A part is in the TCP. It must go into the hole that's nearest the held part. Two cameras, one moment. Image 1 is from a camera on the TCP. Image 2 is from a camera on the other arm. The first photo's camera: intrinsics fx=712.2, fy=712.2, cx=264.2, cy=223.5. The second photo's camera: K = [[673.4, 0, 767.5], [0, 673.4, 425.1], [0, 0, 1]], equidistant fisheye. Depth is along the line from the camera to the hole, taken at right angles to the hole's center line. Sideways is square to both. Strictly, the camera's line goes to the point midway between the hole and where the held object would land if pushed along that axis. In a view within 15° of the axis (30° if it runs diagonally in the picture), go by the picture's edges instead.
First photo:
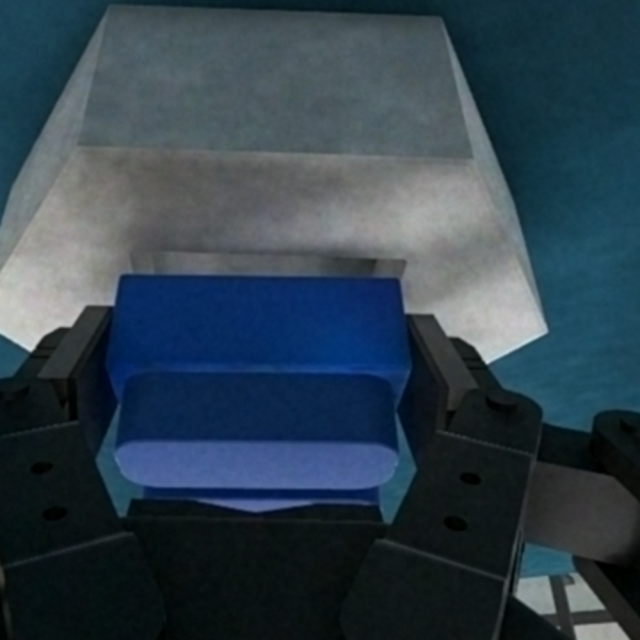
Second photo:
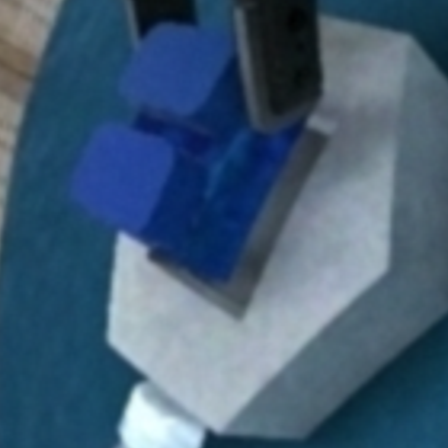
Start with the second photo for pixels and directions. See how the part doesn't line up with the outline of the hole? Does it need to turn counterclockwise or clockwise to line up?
clockwise

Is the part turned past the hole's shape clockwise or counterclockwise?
counterclockwise

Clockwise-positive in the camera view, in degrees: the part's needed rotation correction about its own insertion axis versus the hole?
2°

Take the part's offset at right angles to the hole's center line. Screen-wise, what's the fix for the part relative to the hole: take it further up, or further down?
Take it further down on the screen.

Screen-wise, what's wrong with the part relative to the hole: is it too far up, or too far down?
It's too far up on the screen.

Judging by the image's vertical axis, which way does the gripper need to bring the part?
Down
